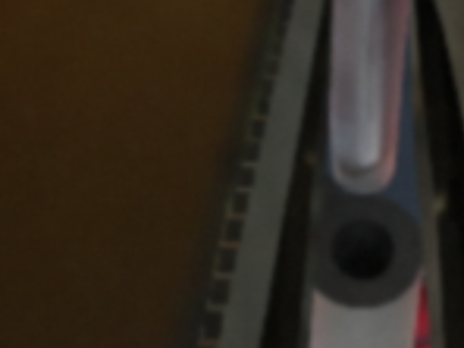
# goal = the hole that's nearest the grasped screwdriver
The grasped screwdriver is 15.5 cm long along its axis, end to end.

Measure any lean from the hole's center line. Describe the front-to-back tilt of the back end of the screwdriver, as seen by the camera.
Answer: Leaning toward the camera
